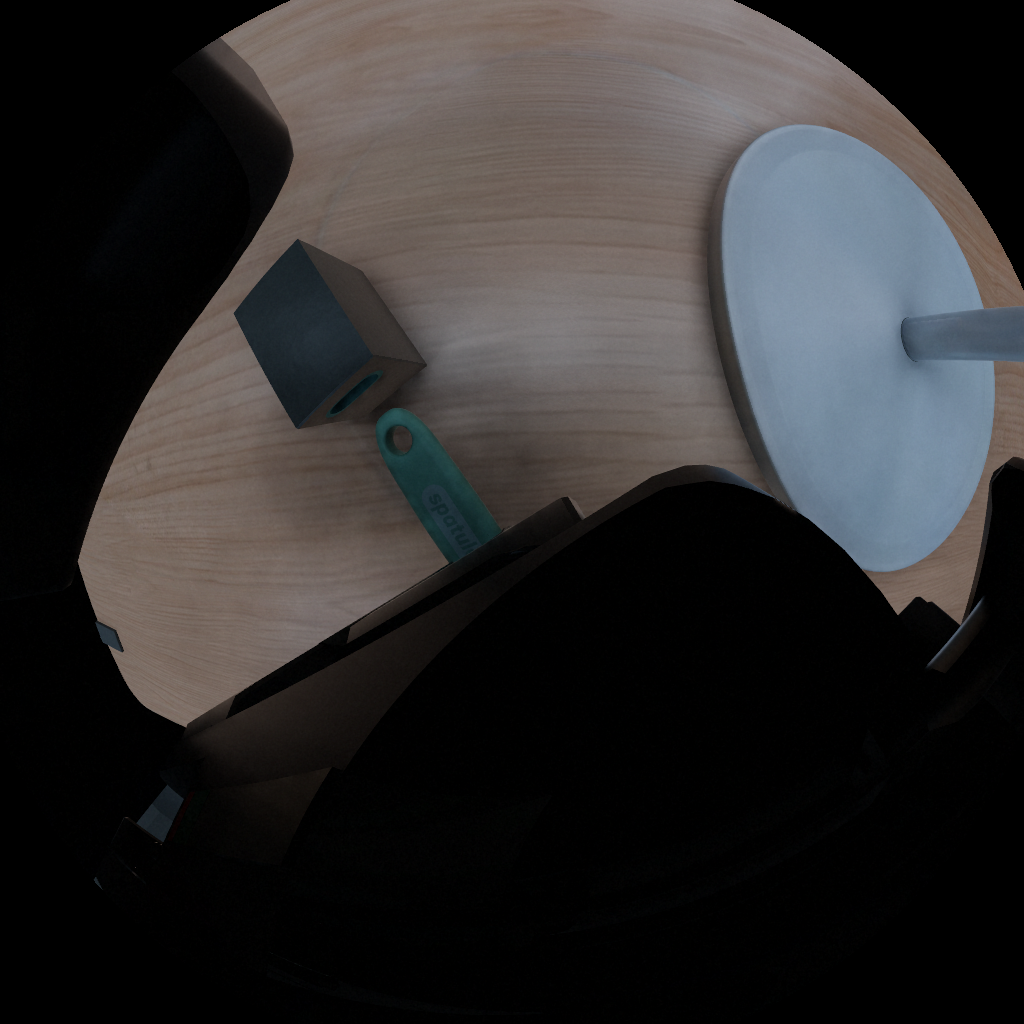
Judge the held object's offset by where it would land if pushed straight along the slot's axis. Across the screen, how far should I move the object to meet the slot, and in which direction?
4 mm to the left
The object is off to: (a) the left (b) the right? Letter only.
b
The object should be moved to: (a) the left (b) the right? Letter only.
a
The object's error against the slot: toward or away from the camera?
Toward
